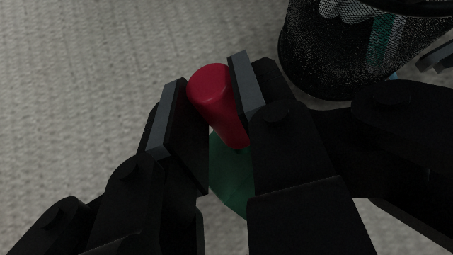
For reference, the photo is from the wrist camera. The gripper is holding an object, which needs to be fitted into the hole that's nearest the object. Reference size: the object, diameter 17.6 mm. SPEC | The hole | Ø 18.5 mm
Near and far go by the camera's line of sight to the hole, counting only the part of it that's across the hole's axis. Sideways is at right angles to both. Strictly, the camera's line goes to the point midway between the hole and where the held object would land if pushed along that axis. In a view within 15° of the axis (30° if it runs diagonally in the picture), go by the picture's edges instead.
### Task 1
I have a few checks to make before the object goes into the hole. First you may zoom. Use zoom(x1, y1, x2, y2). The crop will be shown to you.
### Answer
zoom(150, 70, 280, 200)
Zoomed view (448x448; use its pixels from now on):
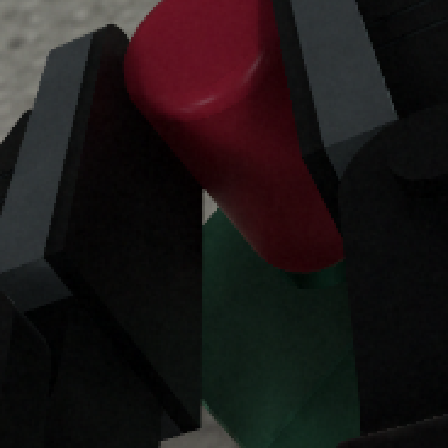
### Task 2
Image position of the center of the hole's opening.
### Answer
(332, 229)
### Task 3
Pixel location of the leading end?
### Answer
(315, 214)
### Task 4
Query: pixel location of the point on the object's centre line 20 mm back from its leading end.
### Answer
(254, 124)
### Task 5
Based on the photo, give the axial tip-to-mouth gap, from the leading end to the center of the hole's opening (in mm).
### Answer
5.2
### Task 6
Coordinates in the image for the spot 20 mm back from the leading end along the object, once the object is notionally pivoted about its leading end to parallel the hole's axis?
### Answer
(224, 112)
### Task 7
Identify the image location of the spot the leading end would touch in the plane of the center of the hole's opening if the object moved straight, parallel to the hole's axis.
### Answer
(335, 237)
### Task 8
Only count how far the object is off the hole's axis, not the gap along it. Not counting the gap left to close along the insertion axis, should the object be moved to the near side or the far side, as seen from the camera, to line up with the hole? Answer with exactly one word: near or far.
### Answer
far
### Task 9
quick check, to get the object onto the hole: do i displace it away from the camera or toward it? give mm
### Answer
away from the camera, 1.6 mm
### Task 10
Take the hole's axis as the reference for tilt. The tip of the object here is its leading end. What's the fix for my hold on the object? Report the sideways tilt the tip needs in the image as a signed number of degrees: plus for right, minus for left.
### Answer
5°
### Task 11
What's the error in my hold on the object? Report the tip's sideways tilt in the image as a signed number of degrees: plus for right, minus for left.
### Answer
-5°
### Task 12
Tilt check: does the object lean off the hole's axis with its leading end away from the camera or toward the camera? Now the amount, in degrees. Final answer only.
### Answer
14° away
